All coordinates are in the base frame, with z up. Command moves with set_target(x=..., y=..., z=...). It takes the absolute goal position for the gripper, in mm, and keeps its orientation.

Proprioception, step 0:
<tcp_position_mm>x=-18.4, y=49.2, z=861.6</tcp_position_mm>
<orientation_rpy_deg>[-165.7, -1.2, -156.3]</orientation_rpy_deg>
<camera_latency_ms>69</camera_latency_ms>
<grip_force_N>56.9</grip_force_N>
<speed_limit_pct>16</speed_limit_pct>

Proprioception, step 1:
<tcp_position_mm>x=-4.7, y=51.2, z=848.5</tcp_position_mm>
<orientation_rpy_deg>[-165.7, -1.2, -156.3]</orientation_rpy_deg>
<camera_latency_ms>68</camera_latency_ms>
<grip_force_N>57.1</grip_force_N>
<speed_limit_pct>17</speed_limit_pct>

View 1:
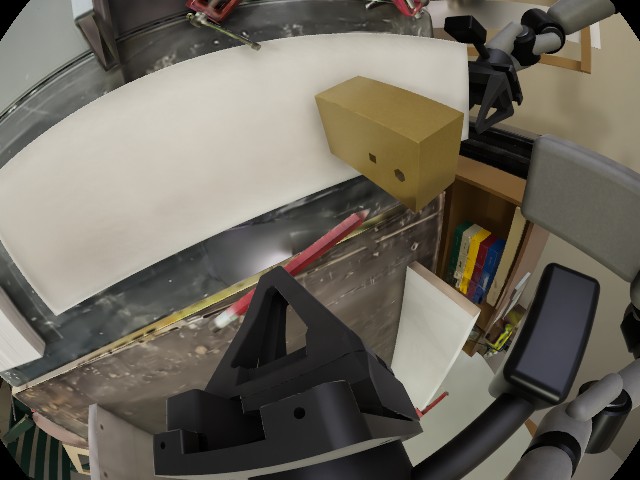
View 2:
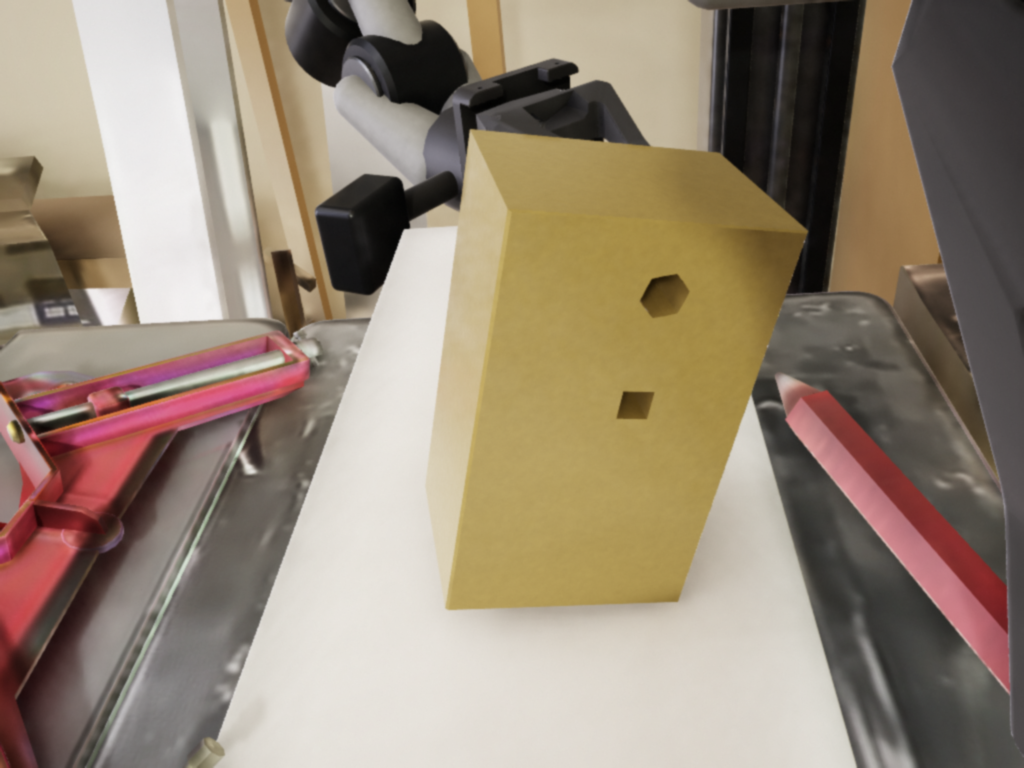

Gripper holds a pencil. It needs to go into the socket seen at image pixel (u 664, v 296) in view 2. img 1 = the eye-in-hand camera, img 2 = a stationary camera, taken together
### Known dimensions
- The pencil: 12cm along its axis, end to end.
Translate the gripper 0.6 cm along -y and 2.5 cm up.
set_target(x=-4.7, y=45.2, z=873.5)
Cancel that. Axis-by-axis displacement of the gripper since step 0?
x=13.7, y=2.0, z=-13.1
